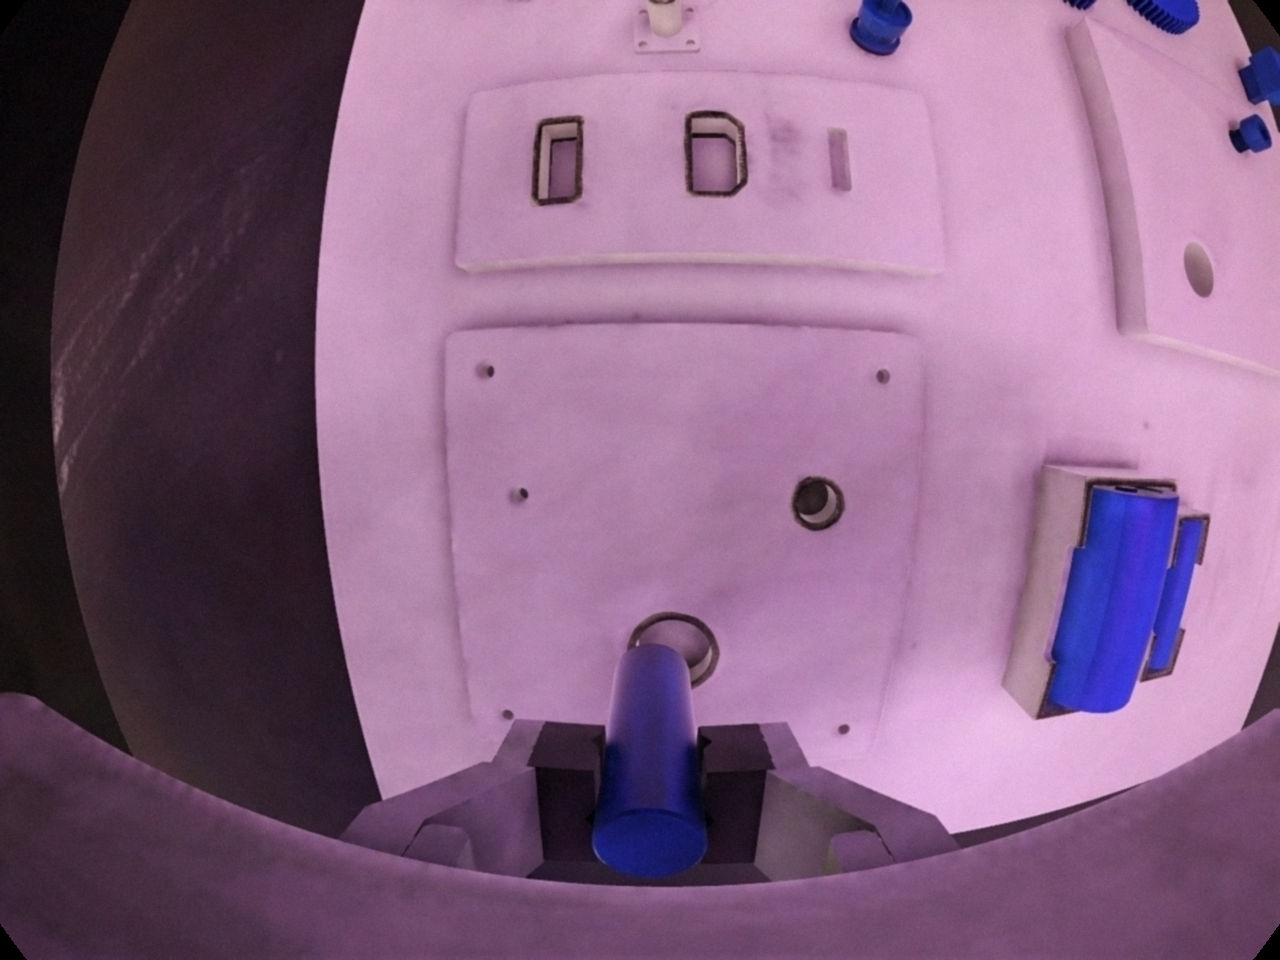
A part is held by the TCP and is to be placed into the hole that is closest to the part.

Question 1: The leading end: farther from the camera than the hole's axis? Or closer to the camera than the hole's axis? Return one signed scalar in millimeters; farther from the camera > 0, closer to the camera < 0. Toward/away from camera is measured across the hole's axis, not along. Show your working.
Leading end at (652, 674), hole at (673, 654)
Gap along the axis ≈ 15.0 mm
Pushed straight in, it lands at (657, 644)
Its miss has a component of 8.3 px closer to the camera
Scale that way ≈ 3.63 px/mm
Offset = 8.3 / 3.63 = 2.3 mm
So: -2.3

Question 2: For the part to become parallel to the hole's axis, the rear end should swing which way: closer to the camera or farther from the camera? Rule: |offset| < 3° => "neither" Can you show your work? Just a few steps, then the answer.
If it were straight, the part would be seen about 30° from end-on
It's seen about 31° from end-on
Its rear end leans 31 - 30 = 1° farther from the camera, so its leading end points closer to the camera
So: neither

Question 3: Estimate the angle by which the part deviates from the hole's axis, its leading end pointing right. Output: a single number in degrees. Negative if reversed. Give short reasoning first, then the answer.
Leading end at (652, 674)
30 mm back along its center line: (650, 763)
If it were straight, that would be at (636, 760)
The difference has a component of 14.1 px right
At about 6.02 px/mm, that's 14.1 / 6.02 = 2.3 mm
Its rear end leans asin(2.3 / 30) = 4° that way, so its leading end points left
So: -4
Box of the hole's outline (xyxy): [634, 619, 711, 686]
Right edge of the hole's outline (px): (711, 659)
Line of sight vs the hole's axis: 28°
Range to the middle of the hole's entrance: 13.2 cm
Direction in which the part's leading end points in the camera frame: [0.03, -0.18, 0.98]
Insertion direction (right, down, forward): [0.10, -0.16, 0.98]
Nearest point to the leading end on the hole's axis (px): (669, 685)
